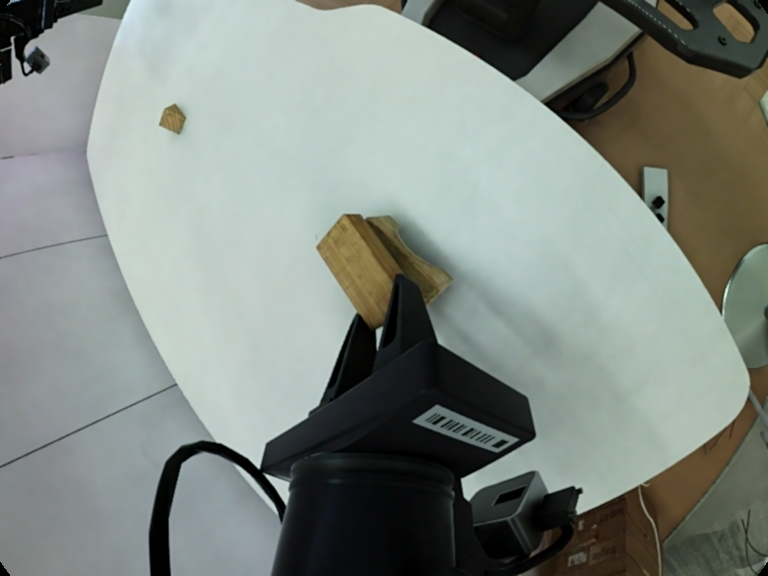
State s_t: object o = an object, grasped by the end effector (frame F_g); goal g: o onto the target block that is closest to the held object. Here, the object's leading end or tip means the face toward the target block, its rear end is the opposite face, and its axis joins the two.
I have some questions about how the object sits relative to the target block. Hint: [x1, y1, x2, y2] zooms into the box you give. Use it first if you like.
[300, 170, 500, 370]
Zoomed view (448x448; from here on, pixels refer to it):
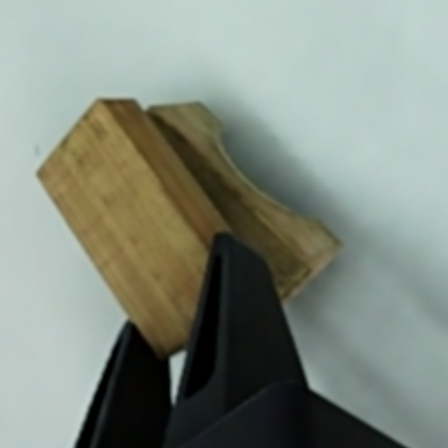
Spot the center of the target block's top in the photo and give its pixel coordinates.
[194, 222]
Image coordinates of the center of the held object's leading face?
[164, 222]
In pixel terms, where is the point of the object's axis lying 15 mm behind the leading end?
[128, 229]
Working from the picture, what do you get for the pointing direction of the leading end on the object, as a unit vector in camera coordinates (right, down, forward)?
[0.54, -0.17, 0.83]
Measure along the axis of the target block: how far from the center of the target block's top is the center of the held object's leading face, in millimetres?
5.8 mm
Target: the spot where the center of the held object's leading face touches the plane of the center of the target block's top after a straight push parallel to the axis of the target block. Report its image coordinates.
[175, 218]
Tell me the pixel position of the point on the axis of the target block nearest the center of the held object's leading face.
[184, 226]
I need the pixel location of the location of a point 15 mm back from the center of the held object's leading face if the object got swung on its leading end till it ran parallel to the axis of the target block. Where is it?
[132, 233]
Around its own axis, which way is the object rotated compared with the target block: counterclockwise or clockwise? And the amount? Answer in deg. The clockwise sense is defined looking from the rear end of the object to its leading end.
clockwise, 7°
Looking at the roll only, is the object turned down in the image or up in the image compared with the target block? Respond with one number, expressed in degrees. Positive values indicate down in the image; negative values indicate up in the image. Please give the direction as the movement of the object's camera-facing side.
7
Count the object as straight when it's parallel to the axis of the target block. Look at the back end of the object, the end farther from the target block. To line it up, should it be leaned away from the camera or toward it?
Toward it
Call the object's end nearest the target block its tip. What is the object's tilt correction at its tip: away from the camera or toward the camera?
The tip needs 3° away from the camera.
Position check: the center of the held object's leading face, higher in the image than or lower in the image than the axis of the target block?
higher
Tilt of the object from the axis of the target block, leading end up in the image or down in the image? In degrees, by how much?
down, 4°
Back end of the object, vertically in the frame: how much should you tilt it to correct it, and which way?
4°, down
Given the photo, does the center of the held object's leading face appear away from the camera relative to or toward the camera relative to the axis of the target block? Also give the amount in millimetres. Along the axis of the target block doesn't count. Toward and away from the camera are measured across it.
away, 5.0 mm
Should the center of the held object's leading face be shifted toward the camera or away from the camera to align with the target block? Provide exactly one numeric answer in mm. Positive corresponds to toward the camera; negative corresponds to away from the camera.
5.0
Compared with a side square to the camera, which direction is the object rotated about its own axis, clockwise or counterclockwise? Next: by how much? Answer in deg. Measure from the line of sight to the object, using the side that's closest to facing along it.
counterclockwise, 27°
